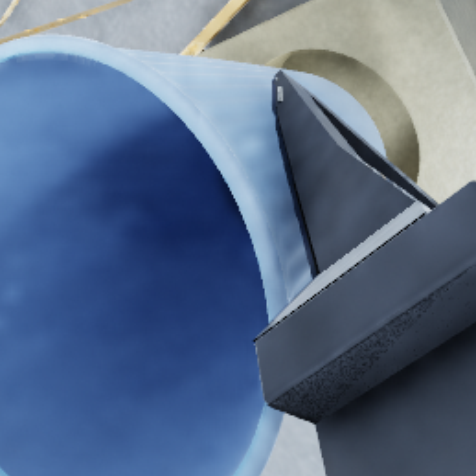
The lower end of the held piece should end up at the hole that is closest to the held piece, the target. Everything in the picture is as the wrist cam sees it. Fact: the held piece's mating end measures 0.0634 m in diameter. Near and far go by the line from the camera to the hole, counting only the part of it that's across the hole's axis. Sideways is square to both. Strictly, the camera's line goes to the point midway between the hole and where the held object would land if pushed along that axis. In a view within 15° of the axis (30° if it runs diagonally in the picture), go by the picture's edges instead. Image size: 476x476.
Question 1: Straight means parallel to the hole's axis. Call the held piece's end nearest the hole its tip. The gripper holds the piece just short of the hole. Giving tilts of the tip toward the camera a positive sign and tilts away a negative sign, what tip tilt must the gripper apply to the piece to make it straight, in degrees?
+9.4°
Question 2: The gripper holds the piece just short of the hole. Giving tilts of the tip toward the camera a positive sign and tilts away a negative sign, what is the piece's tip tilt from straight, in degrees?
-9.4°
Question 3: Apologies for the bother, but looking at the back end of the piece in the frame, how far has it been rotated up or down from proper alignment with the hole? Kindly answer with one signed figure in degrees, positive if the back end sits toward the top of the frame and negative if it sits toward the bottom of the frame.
+5.2°
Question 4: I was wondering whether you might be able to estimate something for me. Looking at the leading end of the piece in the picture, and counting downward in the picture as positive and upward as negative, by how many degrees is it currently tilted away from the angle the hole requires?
+5.2°
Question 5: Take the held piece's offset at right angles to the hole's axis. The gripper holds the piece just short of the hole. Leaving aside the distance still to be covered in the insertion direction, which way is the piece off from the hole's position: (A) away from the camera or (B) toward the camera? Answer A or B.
B
